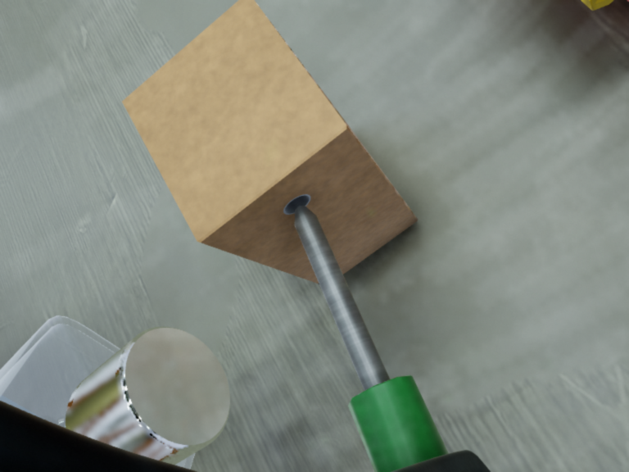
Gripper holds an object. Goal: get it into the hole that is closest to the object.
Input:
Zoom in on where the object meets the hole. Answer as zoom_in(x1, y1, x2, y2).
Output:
zoom_in(240, 190, 380, 330)
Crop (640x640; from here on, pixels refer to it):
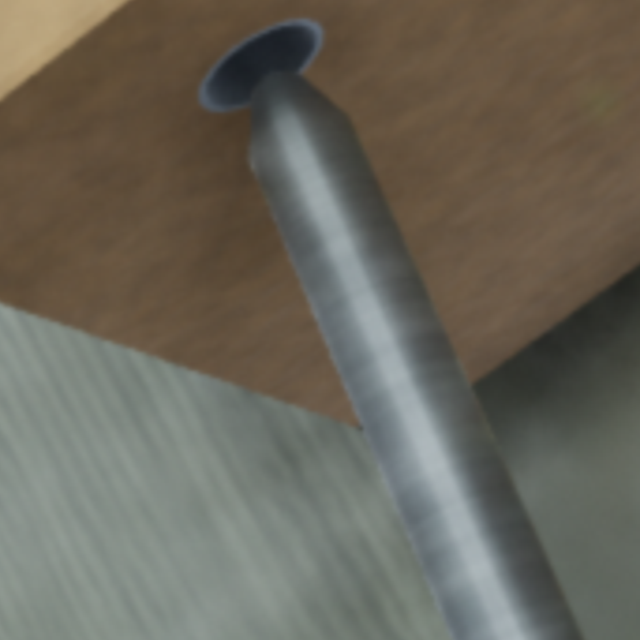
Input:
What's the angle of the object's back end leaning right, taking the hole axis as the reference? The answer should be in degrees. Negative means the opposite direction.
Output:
-8
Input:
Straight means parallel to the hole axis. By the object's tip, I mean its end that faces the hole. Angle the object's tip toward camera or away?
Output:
toward
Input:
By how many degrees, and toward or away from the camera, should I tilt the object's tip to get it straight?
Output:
5 degrees, toward the camera.
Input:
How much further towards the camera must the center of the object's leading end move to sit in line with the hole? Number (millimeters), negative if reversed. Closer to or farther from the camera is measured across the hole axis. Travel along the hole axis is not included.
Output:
0.3
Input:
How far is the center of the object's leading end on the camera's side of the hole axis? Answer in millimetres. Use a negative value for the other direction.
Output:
-0.3
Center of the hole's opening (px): (261, 66)
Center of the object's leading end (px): (275, 82)
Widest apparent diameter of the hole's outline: 127 px
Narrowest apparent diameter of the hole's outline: 54 px
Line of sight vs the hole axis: 65 degrees
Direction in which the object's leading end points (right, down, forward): [-0.36, -0.82, 0.44]
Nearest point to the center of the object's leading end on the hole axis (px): (272, 82)
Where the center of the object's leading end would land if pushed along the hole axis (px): (264, 66)
